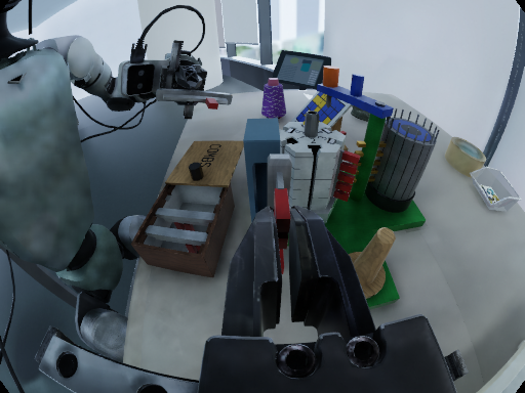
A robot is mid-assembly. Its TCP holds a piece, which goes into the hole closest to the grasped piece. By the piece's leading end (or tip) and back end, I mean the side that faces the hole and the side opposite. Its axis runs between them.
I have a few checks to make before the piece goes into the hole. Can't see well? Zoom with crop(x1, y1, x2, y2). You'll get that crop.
crop(100, 0, 390, 290)
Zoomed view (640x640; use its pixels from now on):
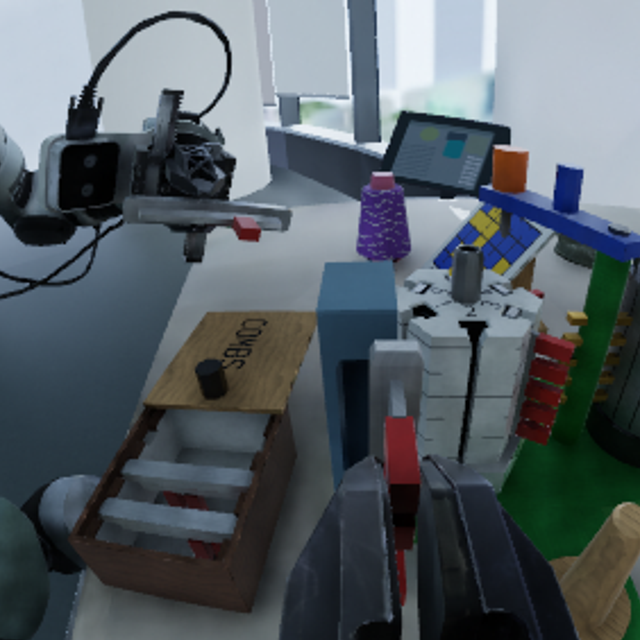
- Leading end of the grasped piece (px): (390, 460)
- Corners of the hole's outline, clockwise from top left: (334, 360), (379, 359), (380, 531), (348, 531)
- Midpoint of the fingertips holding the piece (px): (398, 476)
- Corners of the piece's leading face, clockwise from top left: (369, 337), (421, 336), (403, 540), (368, 541)
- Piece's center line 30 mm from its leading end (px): (395, 550)
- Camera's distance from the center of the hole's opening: 16.5 cm
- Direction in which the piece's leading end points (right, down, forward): [0.00, -0.69, 0.72]
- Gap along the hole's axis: 18 mm
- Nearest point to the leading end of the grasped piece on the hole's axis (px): (360, 503)
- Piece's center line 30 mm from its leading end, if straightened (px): (393, 549)
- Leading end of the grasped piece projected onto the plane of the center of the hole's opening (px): (388, 417)
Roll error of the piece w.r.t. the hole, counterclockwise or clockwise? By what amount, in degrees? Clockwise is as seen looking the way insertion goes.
Clockwise, 1.1°
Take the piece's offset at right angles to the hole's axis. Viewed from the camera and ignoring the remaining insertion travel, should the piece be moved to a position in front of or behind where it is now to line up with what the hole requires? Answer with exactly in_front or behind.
behind
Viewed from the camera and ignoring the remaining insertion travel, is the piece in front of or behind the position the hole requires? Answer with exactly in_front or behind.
in_front
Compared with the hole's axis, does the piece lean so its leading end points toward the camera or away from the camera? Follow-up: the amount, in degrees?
Toward, 0.3°
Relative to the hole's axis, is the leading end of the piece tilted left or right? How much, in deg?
Left, 1.0°
